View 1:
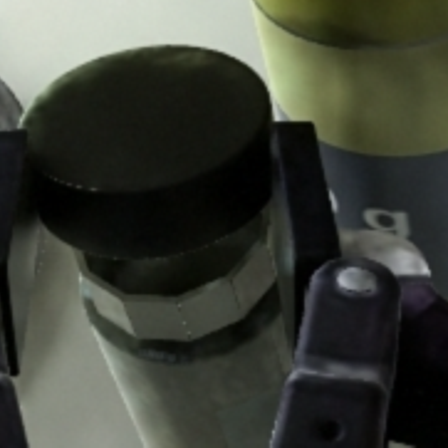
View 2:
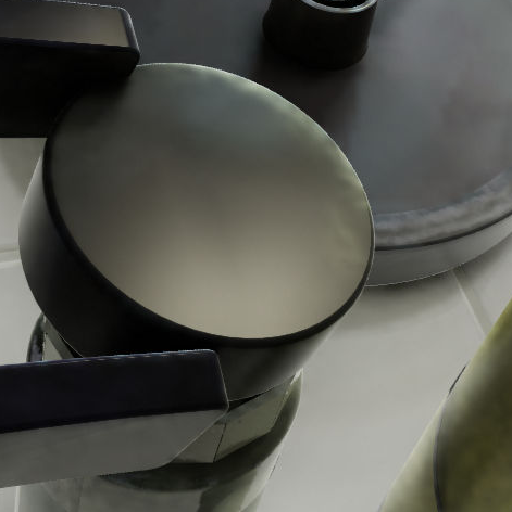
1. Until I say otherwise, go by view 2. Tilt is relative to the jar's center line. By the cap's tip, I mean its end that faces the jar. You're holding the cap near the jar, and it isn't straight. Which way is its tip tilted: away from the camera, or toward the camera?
toward
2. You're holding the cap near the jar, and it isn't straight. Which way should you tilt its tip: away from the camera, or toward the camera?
away
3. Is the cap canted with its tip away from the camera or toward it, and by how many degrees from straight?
Tip toward the camera, 2.0°
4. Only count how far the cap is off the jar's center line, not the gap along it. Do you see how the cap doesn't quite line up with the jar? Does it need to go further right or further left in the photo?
It needs to go further right.
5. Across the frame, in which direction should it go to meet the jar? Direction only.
right
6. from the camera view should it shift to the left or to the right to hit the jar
to the right
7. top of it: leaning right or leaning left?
right
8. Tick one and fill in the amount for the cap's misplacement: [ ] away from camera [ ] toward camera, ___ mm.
Toward camera, 1.1 mm
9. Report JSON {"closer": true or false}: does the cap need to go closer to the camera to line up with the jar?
{"closer": false}
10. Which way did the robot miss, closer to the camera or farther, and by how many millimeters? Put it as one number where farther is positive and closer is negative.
-1.1 mm
